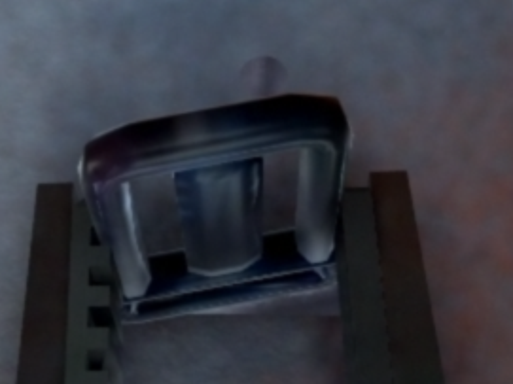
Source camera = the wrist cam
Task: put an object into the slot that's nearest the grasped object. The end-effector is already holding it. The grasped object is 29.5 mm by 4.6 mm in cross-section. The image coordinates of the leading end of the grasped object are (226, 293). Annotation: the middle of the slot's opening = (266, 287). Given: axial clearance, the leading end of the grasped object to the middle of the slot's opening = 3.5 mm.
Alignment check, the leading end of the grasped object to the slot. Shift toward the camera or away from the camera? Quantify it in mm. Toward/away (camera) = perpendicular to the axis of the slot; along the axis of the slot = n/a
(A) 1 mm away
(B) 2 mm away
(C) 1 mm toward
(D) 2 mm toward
B
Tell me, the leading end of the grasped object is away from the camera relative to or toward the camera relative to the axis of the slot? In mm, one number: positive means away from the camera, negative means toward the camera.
-2
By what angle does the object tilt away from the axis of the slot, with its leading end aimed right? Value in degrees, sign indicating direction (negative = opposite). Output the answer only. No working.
1
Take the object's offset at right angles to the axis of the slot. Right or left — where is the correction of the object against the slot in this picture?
Right
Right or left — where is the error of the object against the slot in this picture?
Left
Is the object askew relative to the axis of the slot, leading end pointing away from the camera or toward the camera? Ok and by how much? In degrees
Toward, 1 degree
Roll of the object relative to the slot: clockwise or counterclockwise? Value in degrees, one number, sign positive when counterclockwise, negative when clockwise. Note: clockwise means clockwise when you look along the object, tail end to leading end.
12
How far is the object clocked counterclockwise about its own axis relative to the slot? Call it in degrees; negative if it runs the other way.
12
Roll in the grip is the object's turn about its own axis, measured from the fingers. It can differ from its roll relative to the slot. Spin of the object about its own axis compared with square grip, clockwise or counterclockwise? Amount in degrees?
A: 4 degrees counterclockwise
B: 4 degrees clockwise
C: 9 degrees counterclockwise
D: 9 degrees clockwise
C
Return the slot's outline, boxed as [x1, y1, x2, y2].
[135, 260, 399, 316]
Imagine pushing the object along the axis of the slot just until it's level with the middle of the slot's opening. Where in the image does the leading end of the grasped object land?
(226, 302)
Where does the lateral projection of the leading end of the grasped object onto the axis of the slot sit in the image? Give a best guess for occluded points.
(267, 278)
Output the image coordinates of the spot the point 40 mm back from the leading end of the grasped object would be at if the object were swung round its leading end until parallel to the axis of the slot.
(221, 146)
